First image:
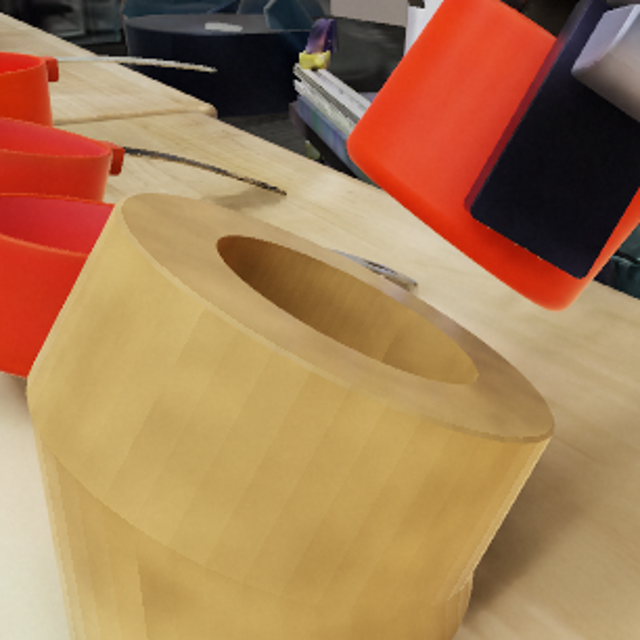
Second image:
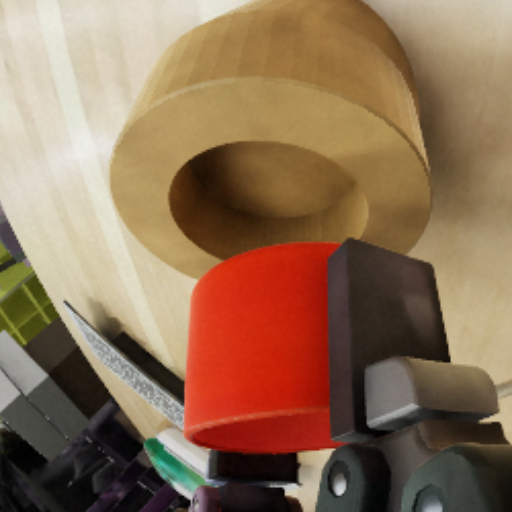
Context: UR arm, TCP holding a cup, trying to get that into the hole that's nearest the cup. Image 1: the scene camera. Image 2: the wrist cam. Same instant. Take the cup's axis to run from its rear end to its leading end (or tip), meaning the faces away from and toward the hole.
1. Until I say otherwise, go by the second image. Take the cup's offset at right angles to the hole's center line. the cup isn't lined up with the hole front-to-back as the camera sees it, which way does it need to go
forward, toward the camera
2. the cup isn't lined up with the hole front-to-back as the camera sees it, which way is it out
back, away from the camera
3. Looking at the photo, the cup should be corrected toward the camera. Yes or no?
Yes
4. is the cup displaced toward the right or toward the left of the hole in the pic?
toward the right
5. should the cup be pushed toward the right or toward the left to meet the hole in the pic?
toward the left
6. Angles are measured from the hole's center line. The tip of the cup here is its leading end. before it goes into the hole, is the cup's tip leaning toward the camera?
yes
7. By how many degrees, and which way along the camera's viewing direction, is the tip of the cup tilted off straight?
4° toward the camera
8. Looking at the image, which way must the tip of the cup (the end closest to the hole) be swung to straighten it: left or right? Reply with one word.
right
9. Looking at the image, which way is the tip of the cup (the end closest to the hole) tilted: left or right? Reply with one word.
left
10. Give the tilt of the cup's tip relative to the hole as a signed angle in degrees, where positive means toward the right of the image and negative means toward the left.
-8°
